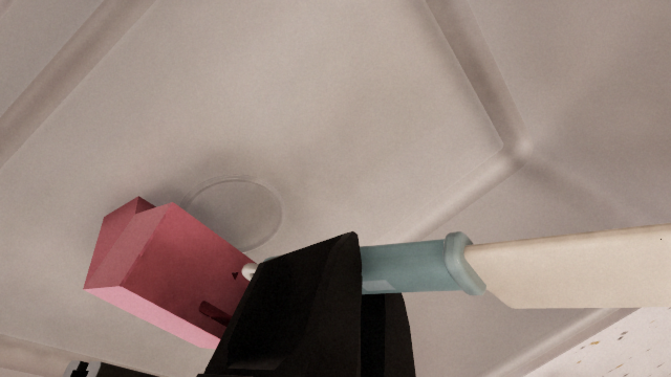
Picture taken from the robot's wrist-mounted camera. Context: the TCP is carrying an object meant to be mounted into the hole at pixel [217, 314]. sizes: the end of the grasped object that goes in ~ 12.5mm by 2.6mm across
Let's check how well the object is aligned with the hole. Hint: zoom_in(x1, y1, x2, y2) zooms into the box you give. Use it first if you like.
zoom_in(150, 200, 320, 370)
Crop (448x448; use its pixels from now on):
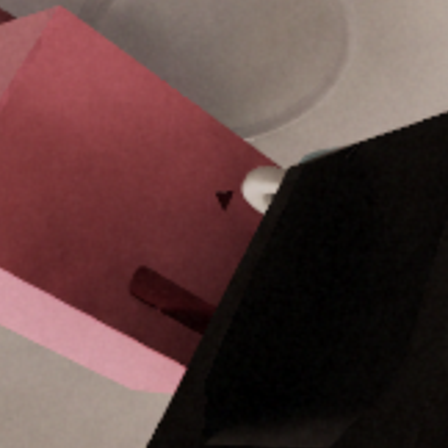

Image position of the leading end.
[260, 202]

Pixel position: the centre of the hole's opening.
[176, 302]

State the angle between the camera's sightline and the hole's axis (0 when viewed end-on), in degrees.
35°

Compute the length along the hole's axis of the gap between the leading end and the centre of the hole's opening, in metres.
0.0042 m

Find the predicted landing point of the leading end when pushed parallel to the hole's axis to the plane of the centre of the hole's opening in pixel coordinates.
[238, 204]

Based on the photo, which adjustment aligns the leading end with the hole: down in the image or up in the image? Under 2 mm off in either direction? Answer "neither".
Down

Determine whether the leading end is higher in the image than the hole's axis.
Yes

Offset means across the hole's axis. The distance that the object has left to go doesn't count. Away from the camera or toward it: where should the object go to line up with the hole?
Toward it

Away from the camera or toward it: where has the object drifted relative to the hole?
Away from it

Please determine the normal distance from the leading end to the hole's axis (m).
0.0137 m

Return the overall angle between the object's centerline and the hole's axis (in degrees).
1°
